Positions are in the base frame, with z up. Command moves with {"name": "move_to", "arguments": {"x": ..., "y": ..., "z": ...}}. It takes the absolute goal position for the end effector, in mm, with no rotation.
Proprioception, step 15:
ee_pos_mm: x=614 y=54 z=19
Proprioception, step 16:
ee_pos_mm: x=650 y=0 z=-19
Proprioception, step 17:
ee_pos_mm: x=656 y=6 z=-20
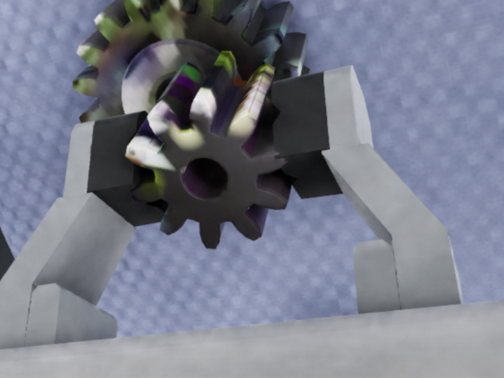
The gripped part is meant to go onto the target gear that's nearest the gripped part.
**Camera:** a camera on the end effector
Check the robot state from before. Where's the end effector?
x=656 y=6 z=-20

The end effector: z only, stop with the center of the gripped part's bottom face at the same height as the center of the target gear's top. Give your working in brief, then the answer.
Now at x=656 y=6 z=-20
Move by x=0 y=0 z=-3
x: 656 + 0 = 656
y: 6 + 0 = 6
z: -20 - 3 = -23
So: {"name": "move_to", "arguments": {"x": 656, "y": 6, "z": -23}}
